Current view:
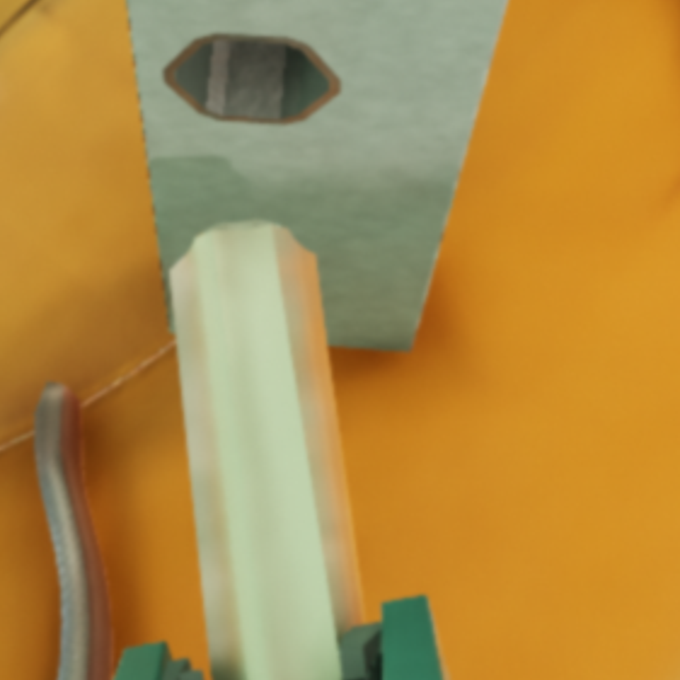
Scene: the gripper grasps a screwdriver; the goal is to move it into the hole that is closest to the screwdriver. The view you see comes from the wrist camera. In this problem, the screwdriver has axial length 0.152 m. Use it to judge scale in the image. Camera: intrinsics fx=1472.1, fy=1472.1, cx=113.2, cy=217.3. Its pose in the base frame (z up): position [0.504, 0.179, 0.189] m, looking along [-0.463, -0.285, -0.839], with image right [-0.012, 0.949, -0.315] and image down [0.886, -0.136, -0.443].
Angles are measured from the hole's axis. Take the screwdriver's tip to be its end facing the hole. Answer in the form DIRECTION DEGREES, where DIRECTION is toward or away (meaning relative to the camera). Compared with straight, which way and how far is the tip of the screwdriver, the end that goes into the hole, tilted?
away 12
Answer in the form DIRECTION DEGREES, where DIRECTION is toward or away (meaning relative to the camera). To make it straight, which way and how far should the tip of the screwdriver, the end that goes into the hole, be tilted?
toward 12
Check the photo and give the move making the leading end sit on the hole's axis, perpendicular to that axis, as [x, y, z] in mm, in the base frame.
[0.0, 0.1, 1.7]
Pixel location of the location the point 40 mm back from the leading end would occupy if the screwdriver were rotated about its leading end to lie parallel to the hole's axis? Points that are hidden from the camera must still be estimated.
[206, 616]
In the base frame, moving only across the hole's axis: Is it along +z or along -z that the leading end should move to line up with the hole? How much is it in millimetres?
+z, 1.7 mm
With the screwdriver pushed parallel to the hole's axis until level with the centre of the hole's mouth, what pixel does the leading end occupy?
[254, 89]
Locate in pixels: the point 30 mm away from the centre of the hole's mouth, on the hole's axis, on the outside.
[229, 324]
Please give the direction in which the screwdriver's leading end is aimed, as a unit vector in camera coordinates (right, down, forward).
[-0.06, -0.79, 0.61]
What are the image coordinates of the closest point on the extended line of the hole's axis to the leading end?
[237, 239]
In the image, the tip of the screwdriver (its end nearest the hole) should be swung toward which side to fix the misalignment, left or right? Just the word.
right
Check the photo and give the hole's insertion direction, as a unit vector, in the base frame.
[-0.99, 0.11, 0.00]
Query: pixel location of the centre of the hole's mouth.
[251, 81]
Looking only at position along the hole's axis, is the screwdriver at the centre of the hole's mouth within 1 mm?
No
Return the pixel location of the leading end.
[239, 245]
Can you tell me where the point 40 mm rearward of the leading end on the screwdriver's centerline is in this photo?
[286, 592]
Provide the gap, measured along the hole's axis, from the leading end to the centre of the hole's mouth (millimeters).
20.0 mm
